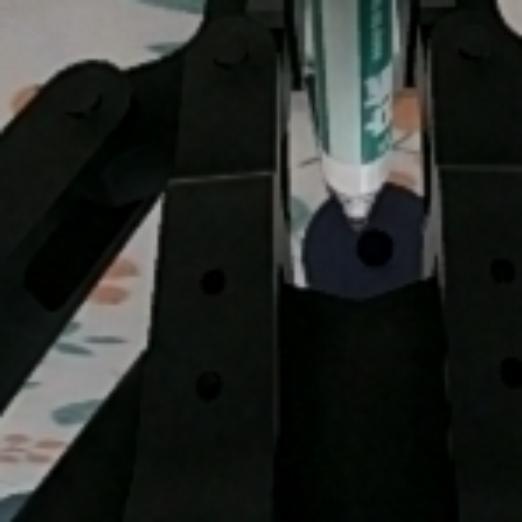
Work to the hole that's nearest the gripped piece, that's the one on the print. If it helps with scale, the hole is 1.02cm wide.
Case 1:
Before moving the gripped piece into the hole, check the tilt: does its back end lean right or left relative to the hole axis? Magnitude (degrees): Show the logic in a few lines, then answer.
Leading end at [357, 225]
50 mm back along its center line: [354, 97]
If it were straight, that would be at [349, 110]
The difference has a component of 5.3 px right
At about 4.67 px/mm, that's 5.3 / 4.67 = 1.1 mm
Its back end leans asin(1.1 / 50) = 1° that way, so its leading end points left
Answer: Right, 1 degree
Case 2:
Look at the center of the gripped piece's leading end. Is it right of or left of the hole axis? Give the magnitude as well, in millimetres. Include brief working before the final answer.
Leading end at [357, 225], hole at [374, 247]
Gap along the axis ≈ 12.1 mm
Pushed straight in, it lands at [359, 247]
Its miss has a component of 15.4 px left
Scale that way ≈ 3.78 px/mm
Offset = 15.4 / 3.78 = 4.1 mm
Answer: Left, 4.1 mm
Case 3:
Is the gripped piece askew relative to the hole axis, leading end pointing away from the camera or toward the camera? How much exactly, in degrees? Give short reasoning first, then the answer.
If it were straight, the gripped piece would be seen about 27° from end-on
It's seen about 31° from end-on
Its back end leans 31 - 27 = 4° away from the camera, so its leading end points toward the camera
Answer: Toward, 4 degrees
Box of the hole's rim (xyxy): [355, 228, 394, 266]
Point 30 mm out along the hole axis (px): [372, 188]
